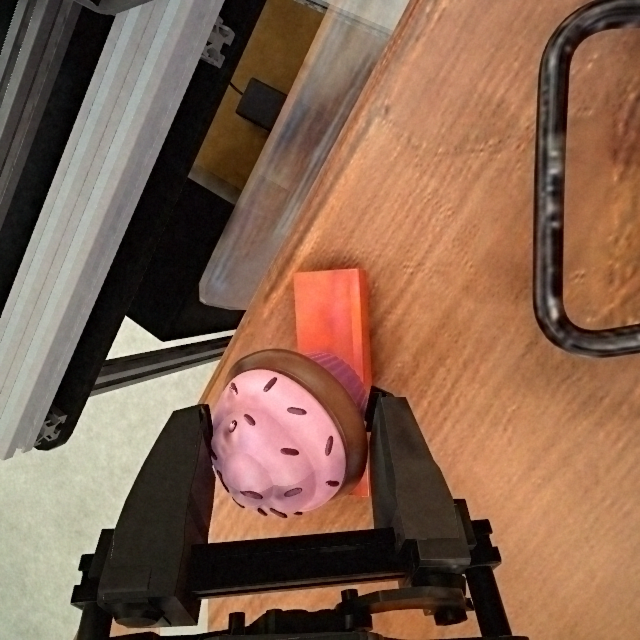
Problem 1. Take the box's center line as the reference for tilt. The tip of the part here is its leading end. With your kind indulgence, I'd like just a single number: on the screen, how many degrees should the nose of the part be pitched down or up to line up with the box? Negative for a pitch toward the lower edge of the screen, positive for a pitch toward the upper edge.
-15°
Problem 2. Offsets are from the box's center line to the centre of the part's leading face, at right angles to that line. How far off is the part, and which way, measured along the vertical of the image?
2.5 mm toward the top
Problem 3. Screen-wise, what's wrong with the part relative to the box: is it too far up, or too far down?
It's too far up on the screen.
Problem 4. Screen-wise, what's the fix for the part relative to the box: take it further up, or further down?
Take it further down on the screen.
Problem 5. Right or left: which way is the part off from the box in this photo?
It's off to the right.
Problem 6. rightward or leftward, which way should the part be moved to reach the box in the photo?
leftward
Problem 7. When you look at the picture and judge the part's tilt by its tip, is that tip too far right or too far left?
The tip is too far right.
